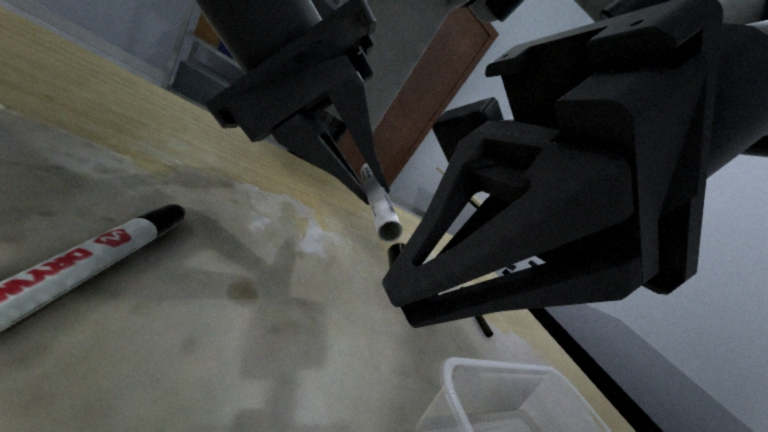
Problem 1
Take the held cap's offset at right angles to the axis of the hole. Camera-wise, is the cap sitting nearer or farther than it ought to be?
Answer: farther

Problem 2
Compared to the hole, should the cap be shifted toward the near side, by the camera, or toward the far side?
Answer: Toward the near side, 1.9 mm.

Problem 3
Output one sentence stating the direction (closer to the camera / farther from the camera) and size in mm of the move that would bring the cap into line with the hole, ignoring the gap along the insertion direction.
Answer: Move it 1.9 mm closer to the camera.
